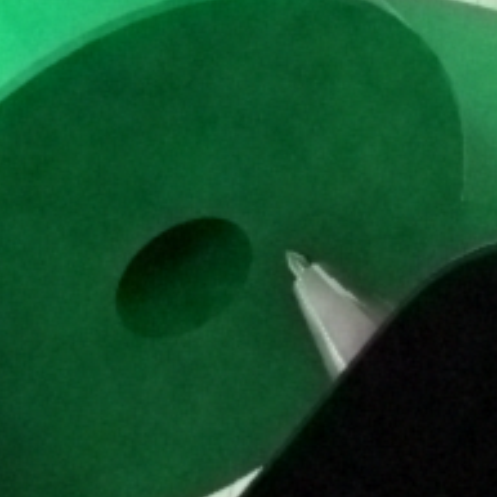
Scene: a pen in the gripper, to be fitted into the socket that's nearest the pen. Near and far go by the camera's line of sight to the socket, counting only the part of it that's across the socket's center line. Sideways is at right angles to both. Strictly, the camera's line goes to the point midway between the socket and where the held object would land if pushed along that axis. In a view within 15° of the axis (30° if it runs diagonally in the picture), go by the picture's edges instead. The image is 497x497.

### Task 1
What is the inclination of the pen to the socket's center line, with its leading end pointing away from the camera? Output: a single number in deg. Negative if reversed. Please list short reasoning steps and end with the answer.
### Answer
If it were straight, the pen would be seen about 49° from end-on
It's seen about 65° from end-on
Its rear end leans 65 - 49 = 16° further from the camera, so its leading end points nearer to the camera
Final answer: -16
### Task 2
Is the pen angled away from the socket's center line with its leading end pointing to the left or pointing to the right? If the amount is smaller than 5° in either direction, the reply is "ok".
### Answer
ok
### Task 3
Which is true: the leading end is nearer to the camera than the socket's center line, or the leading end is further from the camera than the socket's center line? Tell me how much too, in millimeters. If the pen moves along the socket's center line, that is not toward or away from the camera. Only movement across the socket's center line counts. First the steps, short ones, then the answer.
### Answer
Leading end at (288, 251), socket at (185, 278)
Gap along the axis ≈ 4.7 mm
Pushed straight in, it lands at (262, 218)
Its miss has a component of 1.1 px nearer to the camera
Scale that way ≈ 8.11 px/mm
Offset = 1.1 / 8.11 = 0.1 mm
Final answer: Nearer, 0.1 mm
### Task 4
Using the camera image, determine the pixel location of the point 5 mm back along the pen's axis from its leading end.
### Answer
(324, 294)
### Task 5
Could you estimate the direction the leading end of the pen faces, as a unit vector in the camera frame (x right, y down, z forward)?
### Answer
[-0.65, -0.62, 0.44]
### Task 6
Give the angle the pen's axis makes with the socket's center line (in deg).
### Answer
16°
